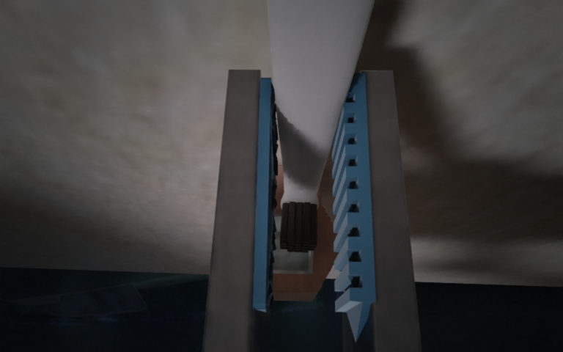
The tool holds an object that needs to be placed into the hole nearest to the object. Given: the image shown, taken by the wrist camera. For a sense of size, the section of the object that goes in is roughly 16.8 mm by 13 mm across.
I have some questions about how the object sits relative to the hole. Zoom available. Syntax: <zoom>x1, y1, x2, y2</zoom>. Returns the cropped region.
<zoom>220, 140, 380, 300</zoom>
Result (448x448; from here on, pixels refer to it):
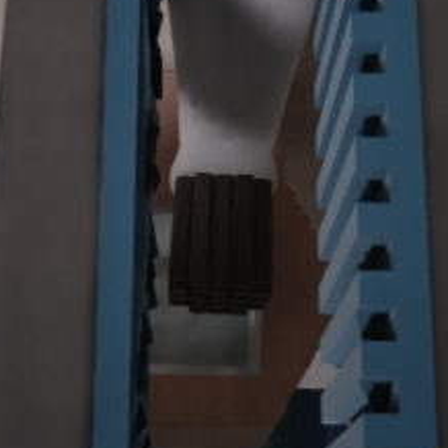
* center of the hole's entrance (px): [195, 287]
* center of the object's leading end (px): [219, 252]
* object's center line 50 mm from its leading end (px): [231, 136]
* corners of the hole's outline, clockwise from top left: [135, 212], [257, 214], [257, 366], [131, 363]
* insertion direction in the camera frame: [0.02, 0.31, 0.95]
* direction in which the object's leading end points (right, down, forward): [0.01, 0.32, 0.95]

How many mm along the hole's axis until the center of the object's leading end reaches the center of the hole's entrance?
Unclear from nearly end-on: probably 4 to 23 mm. A side view would settle it.
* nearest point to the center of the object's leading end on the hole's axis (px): [195, 270]
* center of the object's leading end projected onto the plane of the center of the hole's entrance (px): [218, 271]

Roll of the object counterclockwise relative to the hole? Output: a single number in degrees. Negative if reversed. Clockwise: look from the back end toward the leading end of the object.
-1

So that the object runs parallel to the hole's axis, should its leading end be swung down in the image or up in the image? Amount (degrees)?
0°

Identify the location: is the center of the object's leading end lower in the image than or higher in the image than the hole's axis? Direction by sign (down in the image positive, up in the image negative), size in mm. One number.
-2.3

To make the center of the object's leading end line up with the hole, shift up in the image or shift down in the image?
down
